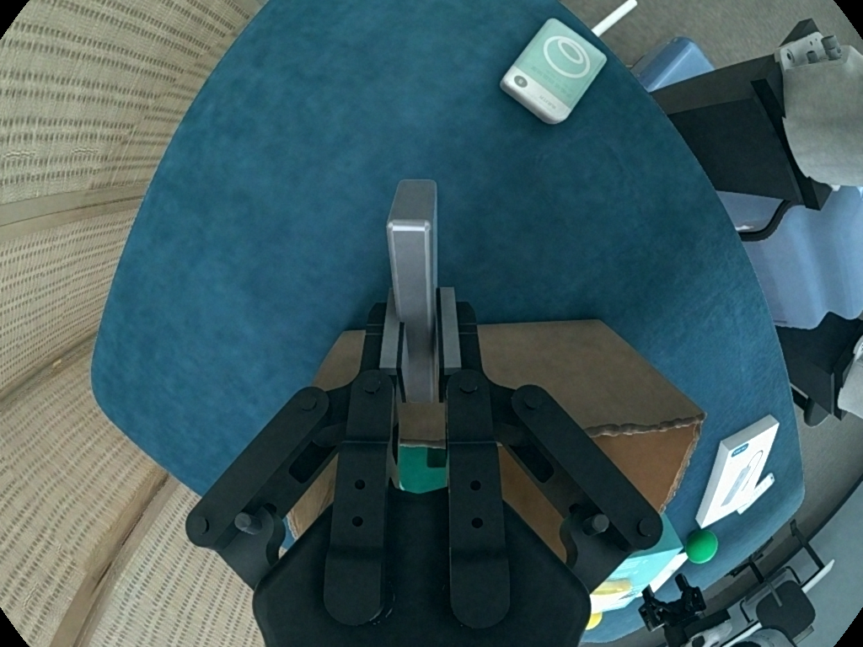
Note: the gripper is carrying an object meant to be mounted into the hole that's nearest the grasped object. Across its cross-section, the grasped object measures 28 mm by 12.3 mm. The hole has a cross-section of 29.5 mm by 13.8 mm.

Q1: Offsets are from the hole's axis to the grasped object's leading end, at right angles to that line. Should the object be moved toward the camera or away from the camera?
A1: toward the camera
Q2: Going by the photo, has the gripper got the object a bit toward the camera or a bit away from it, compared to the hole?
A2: A bit away from the camera, 2 mm.
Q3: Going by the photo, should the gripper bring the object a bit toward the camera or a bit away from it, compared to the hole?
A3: A bit toward the camera, 2 mm.
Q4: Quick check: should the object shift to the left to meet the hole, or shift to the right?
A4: It should shift to the right.
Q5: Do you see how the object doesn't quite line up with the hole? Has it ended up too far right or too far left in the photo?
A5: It's ended up too far left.
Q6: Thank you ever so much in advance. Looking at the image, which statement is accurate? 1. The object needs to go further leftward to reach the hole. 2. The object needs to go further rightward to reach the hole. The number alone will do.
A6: 2
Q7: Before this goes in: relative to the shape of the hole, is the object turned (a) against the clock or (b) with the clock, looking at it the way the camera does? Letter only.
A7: b
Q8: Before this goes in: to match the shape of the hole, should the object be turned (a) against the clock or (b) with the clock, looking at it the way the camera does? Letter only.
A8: a
